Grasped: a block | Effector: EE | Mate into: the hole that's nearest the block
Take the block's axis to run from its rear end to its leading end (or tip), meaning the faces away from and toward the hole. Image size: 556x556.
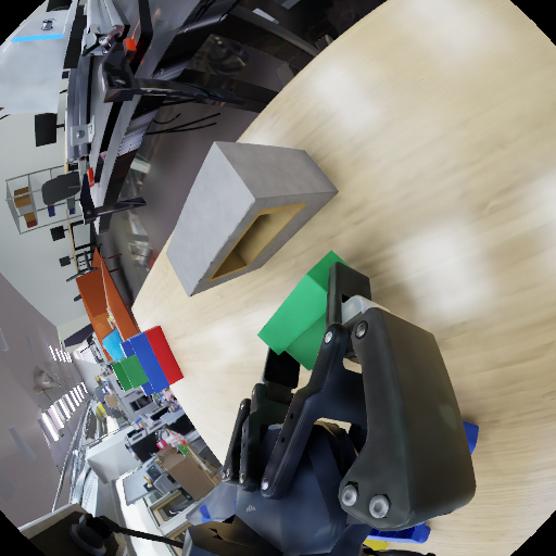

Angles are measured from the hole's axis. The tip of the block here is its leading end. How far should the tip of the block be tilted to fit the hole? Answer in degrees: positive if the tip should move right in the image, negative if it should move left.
+15°

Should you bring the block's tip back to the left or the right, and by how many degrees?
The right, 15°

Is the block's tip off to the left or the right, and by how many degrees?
The left, 15°

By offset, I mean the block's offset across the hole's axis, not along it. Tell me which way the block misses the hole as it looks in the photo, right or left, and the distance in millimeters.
Right, 3.6 millimeters

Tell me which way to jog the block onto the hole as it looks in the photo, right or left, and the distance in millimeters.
Left, 3.6 millimeters

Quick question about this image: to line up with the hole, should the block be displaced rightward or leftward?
It should be displaced leftward.
